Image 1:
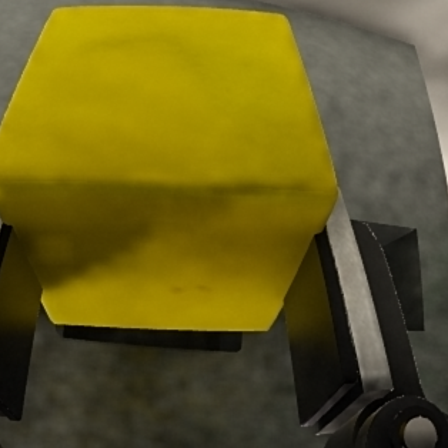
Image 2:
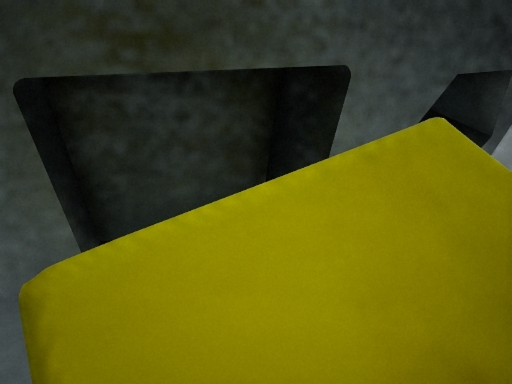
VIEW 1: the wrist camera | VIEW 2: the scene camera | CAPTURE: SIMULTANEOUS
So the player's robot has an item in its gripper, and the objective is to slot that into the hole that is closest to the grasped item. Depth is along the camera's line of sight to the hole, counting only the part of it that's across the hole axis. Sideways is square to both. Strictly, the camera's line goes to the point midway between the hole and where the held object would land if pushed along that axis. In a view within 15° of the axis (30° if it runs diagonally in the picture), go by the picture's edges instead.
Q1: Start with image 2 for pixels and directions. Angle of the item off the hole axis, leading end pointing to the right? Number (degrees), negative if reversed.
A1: -1

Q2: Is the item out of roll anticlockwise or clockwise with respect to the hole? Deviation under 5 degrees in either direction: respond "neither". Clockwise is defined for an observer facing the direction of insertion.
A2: neither

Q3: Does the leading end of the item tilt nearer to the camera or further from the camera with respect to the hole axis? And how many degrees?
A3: Nearer, 18 degrees

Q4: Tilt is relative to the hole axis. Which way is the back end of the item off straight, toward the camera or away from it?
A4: Away from the camera, by 18°.

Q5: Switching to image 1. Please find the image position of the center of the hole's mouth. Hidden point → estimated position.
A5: (156, 254)

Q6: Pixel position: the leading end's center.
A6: (162, 238)

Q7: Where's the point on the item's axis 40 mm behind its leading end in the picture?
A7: (162, 113)

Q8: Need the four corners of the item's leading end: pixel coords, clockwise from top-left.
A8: (79, 162), (253, 167), (269, 333), (49, 326)

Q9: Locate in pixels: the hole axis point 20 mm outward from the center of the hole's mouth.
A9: (166, 233)

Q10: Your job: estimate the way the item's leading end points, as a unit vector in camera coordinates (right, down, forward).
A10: [-0.04, 0.57, 0.82]

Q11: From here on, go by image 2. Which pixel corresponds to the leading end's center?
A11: (257, 259)

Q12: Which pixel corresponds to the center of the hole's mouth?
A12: (221, 203)

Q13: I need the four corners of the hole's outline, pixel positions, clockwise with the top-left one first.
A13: (7, 79), (355, 63), (302, 250), (110, 321)

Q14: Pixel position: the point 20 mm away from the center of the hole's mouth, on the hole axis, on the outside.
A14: (271, 282)

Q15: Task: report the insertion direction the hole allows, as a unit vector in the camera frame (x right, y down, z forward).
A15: [-0.46, -0.57, 0.68]

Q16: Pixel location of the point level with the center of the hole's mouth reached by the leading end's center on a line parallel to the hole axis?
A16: (222, 204)

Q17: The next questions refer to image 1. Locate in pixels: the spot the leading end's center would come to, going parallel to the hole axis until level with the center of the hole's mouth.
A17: (155, 253)
